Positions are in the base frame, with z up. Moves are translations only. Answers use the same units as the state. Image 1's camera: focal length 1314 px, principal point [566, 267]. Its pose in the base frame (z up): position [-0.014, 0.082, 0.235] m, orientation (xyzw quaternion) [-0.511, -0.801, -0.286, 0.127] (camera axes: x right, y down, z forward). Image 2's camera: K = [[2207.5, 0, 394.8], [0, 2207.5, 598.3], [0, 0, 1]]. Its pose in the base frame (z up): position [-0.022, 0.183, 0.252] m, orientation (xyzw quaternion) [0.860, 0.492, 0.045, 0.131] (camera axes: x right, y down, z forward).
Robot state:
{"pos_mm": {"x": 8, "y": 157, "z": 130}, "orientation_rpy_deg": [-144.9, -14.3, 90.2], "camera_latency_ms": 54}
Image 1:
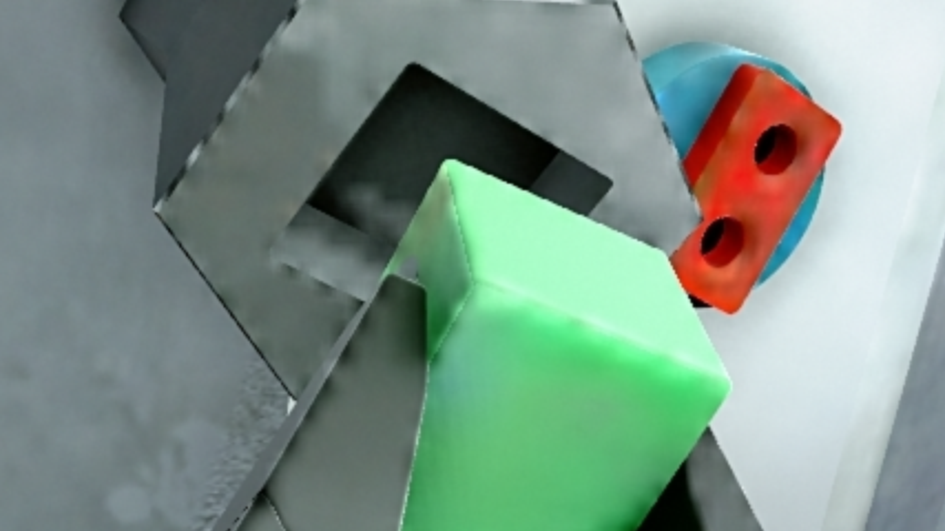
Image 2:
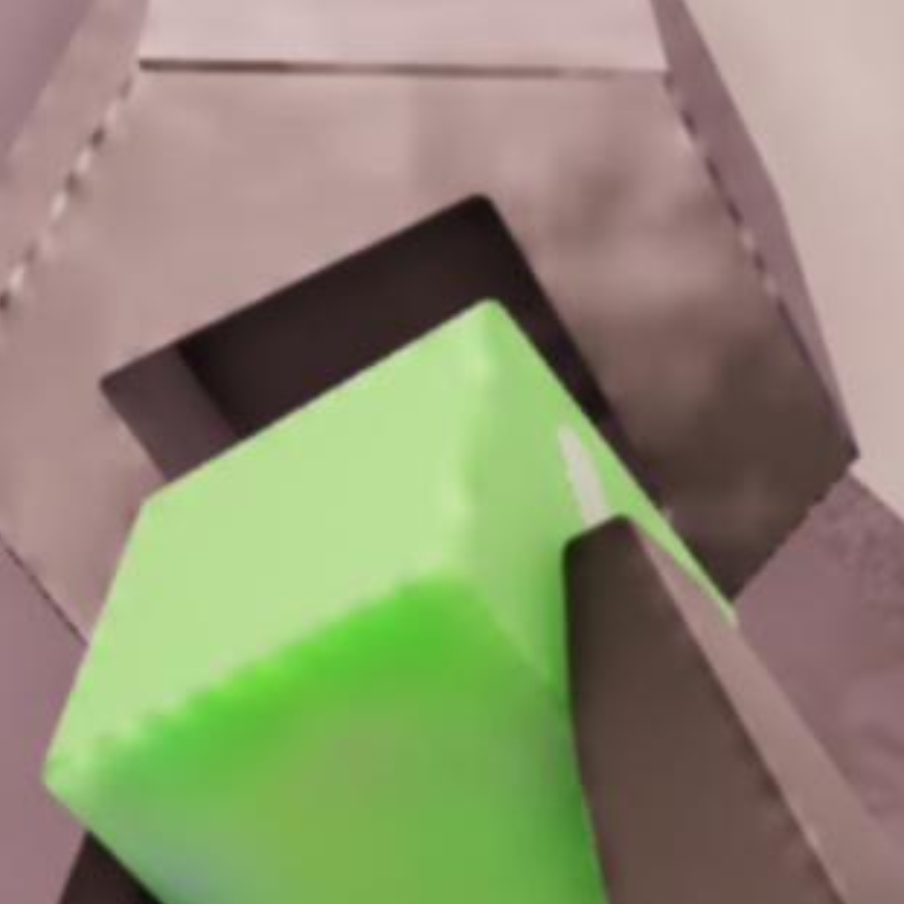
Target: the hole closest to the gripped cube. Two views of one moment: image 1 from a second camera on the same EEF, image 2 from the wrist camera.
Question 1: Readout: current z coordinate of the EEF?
130 mm

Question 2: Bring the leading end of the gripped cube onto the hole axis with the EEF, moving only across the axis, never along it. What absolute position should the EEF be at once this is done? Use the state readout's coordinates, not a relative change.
{"x": 9, "y": 153, "z": 129}
